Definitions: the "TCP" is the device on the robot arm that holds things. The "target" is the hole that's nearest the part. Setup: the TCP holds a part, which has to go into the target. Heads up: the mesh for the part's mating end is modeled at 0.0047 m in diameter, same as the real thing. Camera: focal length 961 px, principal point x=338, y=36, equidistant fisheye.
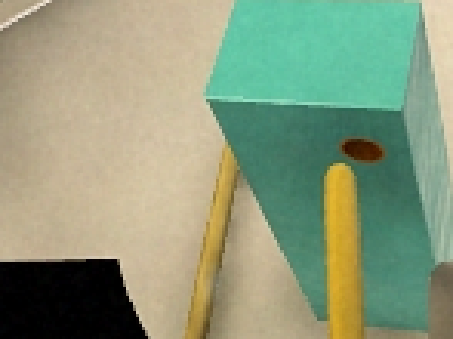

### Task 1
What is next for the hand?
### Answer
Tilt the part's tail end 13° left, pivoting on its leading end. Move the part 3 mm right and 4 mm farther from the camera. Then guide it straight in.
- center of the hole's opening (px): x=362, y=150
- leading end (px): x=339, y=170
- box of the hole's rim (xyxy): [343, 139, 381, 160]
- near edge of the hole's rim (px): x=364, y=140
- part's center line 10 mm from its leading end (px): x=342, y=231
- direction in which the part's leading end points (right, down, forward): [-0.03, -0.78, 0.62]
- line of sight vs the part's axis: 60°
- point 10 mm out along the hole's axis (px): x=350, y=207
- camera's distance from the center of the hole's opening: 14.7 cm
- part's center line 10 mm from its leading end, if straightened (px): x=326, y=230
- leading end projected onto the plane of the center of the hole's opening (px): x=348, y=132
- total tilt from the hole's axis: 13°
